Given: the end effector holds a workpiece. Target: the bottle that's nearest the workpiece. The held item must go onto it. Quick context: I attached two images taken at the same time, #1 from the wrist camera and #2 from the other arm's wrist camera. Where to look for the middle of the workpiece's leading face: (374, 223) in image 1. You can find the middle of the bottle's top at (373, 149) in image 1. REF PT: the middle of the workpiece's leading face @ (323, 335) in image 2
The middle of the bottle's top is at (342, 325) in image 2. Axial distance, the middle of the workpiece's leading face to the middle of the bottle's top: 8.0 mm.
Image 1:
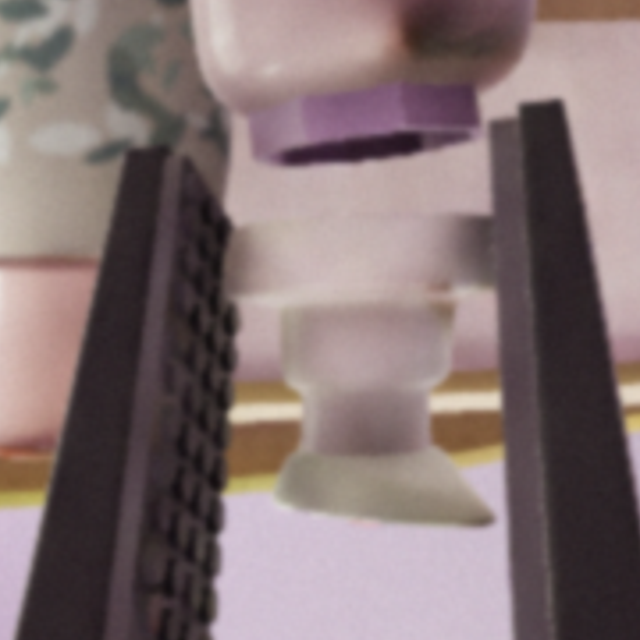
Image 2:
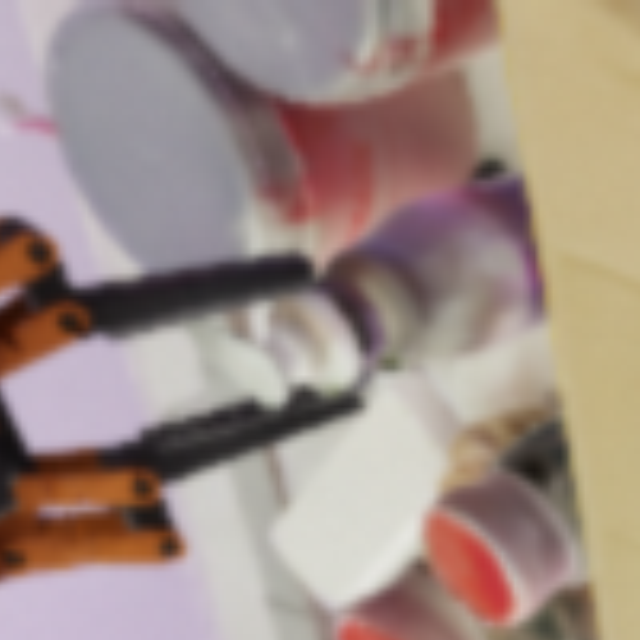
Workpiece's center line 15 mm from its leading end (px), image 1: (377, 368)
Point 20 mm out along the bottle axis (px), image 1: (393, 337)
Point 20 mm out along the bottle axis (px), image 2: (294, 345)
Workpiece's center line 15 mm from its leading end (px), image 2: (286, 353)
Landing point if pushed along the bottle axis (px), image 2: (342, 327)
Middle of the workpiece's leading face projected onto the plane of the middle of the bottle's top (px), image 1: (366, 150)
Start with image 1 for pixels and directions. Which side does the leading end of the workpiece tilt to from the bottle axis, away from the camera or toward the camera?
Away
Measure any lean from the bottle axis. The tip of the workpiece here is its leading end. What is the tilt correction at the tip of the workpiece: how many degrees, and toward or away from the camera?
2° toward the camera
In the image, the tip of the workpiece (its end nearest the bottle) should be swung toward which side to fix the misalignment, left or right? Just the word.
left
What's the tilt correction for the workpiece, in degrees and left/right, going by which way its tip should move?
5° left
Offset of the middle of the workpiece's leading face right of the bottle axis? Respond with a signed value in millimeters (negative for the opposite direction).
-0.7
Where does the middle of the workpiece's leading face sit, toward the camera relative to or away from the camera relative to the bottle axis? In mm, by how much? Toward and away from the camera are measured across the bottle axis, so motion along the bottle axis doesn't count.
Hard to tell from this view: probably between 2.0 mm toward and 9.0 mm away. A closer look or another angle would help.
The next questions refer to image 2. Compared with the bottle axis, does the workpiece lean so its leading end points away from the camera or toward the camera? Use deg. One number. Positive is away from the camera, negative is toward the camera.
-4
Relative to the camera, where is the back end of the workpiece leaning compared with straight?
Away from the camera
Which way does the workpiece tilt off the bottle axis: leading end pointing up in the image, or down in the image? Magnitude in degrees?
3° up
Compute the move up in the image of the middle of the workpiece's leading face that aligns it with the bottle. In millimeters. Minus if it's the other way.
0.6
